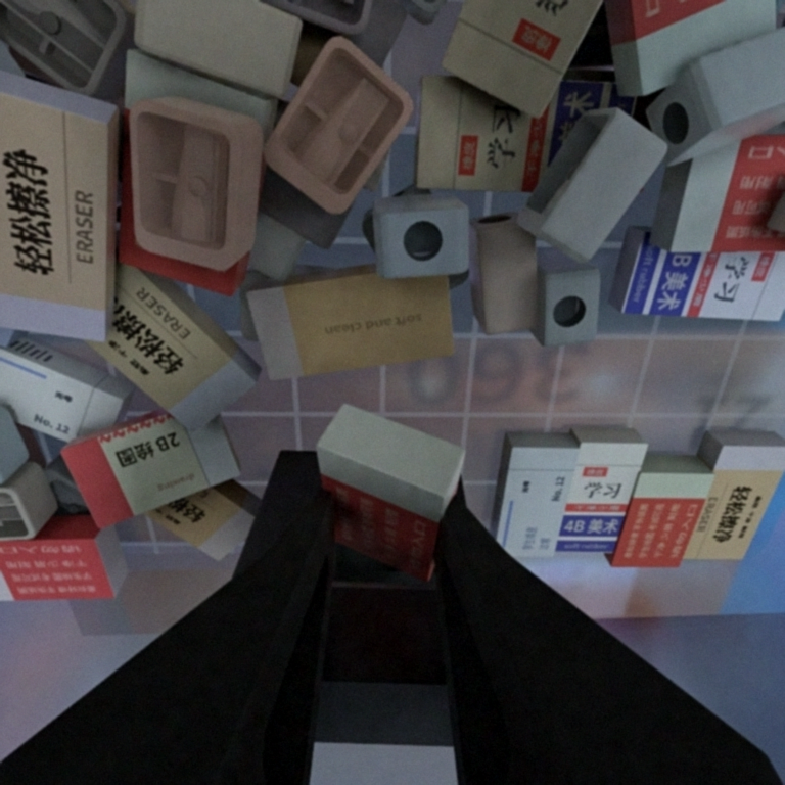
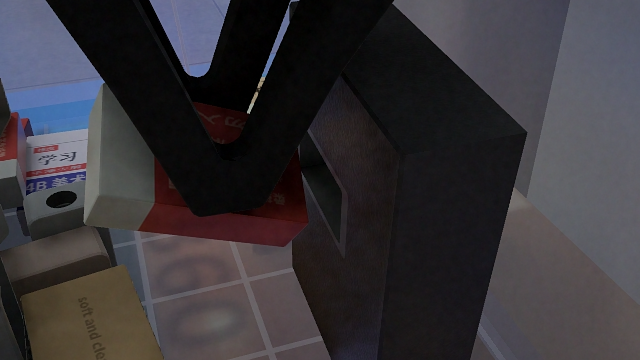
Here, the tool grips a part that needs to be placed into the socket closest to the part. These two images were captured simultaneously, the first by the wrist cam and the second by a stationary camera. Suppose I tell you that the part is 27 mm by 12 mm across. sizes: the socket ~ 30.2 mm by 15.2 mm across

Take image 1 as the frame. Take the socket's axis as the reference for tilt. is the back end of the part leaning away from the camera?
no
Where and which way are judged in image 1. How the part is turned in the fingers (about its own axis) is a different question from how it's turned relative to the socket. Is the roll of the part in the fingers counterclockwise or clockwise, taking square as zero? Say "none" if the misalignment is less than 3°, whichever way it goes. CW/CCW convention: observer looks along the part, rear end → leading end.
clockwise
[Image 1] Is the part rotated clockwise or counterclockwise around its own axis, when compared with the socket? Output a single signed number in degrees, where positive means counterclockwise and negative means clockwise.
-23
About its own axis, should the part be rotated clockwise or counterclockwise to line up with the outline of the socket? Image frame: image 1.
counterclockwise
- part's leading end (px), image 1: (387, 540)
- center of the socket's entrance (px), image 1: (388, 560)
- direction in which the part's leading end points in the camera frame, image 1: [-0.02, 0.64, 0.77]
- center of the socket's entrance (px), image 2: (318, 178)
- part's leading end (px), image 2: (290, 184)
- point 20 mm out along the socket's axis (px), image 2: (234, 194)
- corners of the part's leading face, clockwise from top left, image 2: (295, 122), (310, 224), (285, 248), (272, 149)
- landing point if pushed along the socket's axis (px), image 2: (319, 178)
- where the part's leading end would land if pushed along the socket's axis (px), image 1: (387, 560)
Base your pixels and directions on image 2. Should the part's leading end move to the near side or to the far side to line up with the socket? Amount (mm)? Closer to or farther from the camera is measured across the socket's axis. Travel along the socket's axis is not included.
far side, 0.3 mm
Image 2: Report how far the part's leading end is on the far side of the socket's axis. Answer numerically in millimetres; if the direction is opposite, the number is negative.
-0.3
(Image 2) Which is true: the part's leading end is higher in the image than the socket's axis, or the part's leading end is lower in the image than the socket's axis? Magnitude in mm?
0.0 mm
